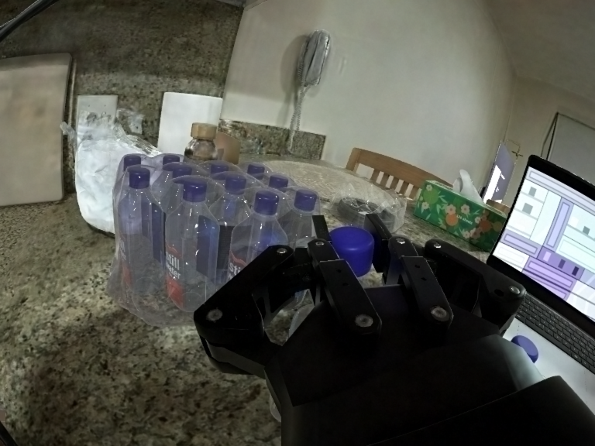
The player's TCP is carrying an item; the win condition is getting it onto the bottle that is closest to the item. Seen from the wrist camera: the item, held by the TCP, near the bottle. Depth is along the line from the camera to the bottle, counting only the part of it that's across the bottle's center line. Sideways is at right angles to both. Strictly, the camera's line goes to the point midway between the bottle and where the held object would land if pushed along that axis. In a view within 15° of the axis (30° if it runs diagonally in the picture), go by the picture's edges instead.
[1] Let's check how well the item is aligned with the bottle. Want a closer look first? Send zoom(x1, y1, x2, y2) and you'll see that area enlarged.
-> zoom(270, 200, 390, 320)
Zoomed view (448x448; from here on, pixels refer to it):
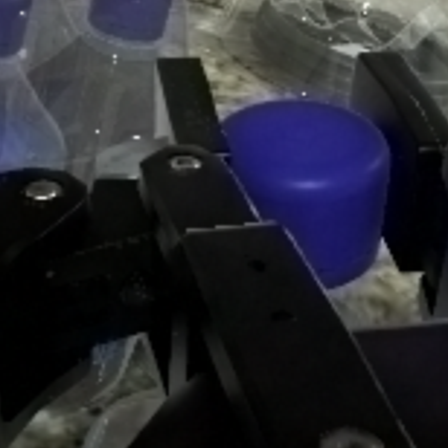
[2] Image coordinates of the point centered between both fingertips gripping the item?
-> (274, 111)
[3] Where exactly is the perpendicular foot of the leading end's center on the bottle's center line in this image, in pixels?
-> (343, 236)
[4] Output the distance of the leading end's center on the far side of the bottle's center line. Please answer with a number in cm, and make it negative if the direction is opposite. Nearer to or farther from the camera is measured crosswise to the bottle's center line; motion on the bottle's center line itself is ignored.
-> -0.77
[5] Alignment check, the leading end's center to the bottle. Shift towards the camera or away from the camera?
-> Away
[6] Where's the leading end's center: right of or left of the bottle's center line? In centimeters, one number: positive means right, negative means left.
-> -0.79
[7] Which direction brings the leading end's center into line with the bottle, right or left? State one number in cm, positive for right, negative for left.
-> 0.79
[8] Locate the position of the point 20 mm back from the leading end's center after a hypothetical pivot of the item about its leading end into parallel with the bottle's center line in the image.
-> (330, 135)
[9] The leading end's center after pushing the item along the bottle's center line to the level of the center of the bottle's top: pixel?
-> (261, 322)
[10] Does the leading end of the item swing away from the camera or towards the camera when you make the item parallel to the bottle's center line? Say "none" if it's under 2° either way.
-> Towards
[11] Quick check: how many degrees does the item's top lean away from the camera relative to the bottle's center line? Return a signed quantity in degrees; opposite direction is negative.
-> -8
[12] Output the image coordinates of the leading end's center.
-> (292, 240)
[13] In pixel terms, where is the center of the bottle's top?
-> (311, 316)
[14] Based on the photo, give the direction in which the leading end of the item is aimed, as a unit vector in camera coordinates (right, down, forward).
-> [0.04, 0.90, 0.44]
